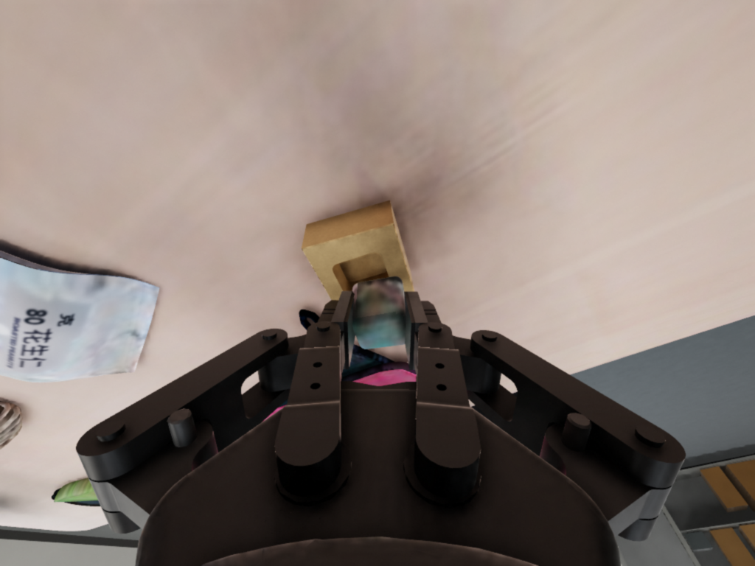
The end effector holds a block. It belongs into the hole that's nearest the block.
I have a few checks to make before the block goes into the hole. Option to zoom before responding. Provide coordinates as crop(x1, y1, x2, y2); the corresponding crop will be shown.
crop(310, 190, 450, 330)
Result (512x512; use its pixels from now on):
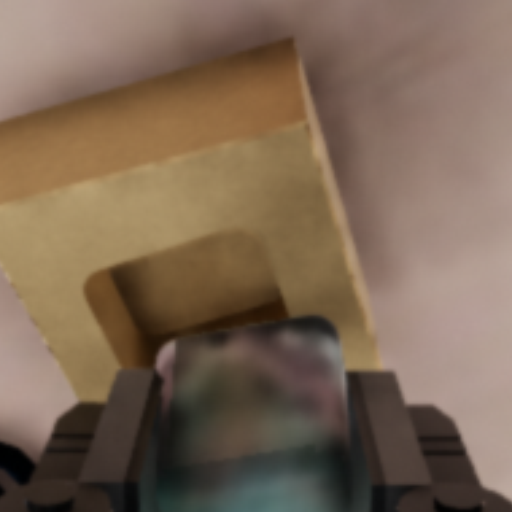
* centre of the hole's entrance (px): [193, 319]
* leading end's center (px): [258, 380]
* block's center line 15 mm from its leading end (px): [258, 462]
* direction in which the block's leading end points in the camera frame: [0.01, -0.71, 0.71]
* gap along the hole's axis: 13 mm
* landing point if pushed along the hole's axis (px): [253, 319]
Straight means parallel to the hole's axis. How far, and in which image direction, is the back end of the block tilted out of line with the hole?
4° to the left
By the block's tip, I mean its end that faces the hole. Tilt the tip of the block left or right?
Left
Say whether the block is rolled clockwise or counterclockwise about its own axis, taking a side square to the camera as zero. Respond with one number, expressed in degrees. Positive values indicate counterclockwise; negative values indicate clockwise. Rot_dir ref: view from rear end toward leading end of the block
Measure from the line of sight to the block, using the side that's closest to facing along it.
11
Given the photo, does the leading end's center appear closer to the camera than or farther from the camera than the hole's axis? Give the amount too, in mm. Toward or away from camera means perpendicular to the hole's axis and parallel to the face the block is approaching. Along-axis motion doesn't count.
1 mm farther
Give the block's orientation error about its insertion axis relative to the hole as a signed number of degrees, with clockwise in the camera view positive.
5°
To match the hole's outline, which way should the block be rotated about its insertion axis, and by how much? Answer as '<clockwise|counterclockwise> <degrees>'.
counterclockwise 5
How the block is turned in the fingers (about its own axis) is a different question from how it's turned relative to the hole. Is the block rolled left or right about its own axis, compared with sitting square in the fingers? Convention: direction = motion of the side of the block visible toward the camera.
left
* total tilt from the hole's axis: 4°
